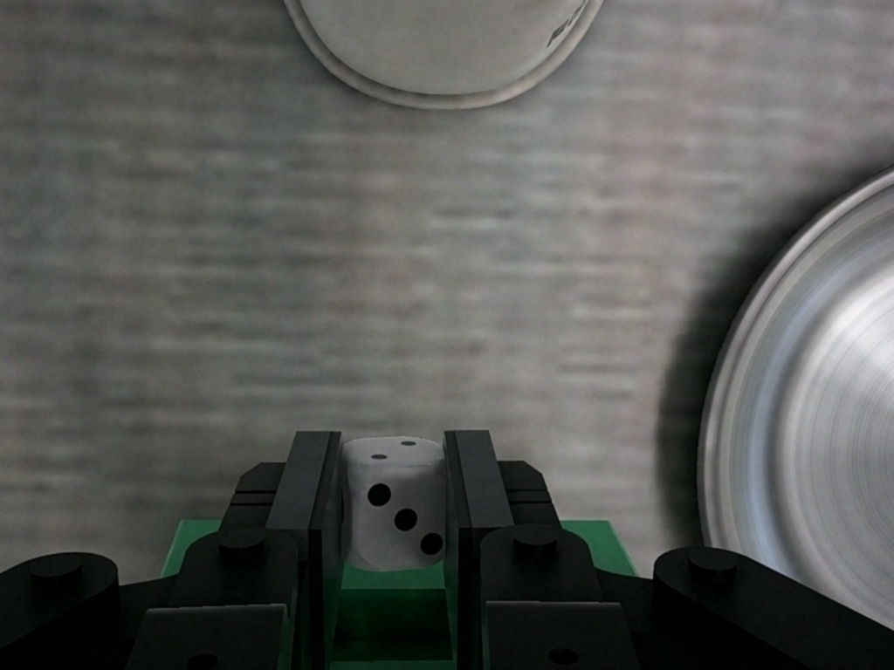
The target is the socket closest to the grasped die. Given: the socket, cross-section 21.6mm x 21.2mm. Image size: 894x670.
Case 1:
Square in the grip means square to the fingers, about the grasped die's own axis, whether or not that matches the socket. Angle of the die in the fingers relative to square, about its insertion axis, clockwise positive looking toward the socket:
-14°

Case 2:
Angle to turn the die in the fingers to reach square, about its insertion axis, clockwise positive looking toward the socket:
+14°

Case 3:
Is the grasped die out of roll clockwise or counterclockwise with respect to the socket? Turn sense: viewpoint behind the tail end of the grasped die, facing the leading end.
counterclockwise

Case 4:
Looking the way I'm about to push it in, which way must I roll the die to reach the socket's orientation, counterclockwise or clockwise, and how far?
Clockwise, 12°.

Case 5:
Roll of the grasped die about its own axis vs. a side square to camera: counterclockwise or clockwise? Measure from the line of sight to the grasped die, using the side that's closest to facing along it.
counterclockwise

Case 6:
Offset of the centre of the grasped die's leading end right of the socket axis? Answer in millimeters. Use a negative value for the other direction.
-0.4

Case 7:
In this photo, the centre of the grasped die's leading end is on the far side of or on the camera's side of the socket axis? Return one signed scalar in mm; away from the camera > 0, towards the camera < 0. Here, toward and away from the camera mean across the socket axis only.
-0.6

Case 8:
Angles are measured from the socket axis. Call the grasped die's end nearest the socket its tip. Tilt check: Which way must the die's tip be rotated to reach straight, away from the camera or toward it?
The tip must be rotated 4° away from the camera.

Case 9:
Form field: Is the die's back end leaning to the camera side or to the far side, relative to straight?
The back end leans 4° to the far side.

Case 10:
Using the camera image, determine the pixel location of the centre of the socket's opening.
[391, 622]

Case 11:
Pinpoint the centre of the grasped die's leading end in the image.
[391, 552]

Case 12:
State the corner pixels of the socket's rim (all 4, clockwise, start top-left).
[323, 589], [455, 588], [468, 659], [319, 661]

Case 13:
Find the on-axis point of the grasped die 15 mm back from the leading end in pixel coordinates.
[394, 456]

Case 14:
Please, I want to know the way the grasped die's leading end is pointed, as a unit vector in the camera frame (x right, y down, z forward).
[-0.04, 0.98, 0.18]

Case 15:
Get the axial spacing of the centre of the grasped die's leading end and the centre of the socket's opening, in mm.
12.2 mm

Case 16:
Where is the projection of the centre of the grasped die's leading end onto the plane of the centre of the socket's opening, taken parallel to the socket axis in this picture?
[389, 624]

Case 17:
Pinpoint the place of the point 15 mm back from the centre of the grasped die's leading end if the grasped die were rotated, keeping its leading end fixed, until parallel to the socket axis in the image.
[394, 459]
